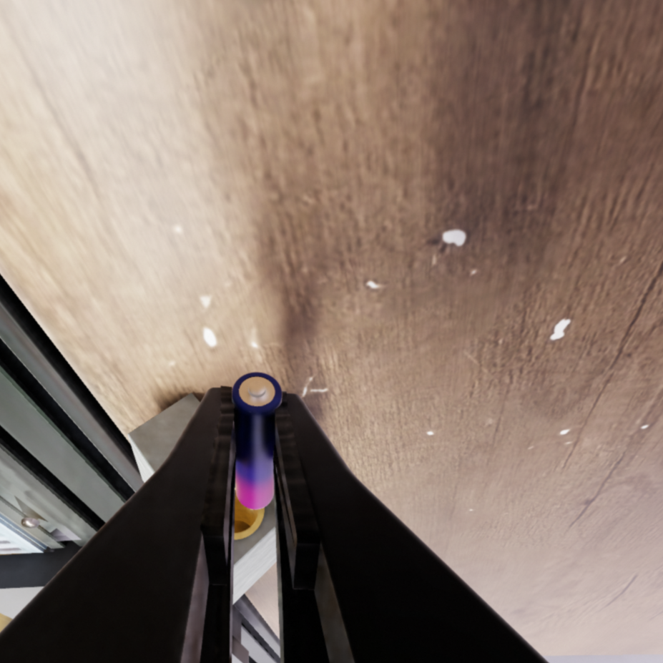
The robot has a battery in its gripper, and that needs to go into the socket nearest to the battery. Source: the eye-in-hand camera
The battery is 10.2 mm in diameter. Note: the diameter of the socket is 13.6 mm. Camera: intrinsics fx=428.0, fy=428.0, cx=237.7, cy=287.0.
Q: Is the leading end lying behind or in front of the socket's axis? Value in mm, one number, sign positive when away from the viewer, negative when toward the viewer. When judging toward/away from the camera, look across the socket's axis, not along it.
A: -1
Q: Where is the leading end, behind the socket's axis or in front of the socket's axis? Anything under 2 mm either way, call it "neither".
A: neither
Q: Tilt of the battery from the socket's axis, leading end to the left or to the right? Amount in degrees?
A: 0°
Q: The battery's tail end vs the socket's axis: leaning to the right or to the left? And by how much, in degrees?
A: 0°
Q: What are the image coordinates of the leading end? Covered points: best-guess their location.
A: [254, 490]
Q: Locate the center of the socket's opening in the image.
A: [234, 507]
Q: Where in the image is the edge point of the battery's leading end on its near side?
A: [255, 510]
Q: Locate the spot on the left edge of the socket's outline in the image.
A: [211, 507]
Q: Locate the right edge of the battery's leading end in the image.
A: [274, 490]
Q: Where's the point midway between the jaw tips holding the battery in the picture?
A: [256, 416]
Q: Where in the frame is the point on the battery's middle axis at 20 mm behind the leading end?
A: [255, 451]
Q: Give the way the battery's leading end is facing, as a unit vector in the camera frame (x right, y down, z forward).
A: [0.02, 0.77, 0.64]
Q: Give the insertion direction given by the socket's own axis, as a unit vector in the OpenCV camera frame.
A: [0.01, 0.76, 0.65]
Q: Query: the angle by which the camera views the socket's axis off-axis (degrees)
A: 22°
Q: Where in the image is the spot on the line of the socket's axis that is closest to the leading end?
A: [234, 488]
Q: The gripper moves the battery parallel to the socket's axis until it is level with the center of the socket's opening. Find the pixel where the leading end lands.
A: [254, 509]
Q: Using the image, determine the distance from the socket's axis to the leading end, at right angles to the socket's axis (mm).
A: 6 mm
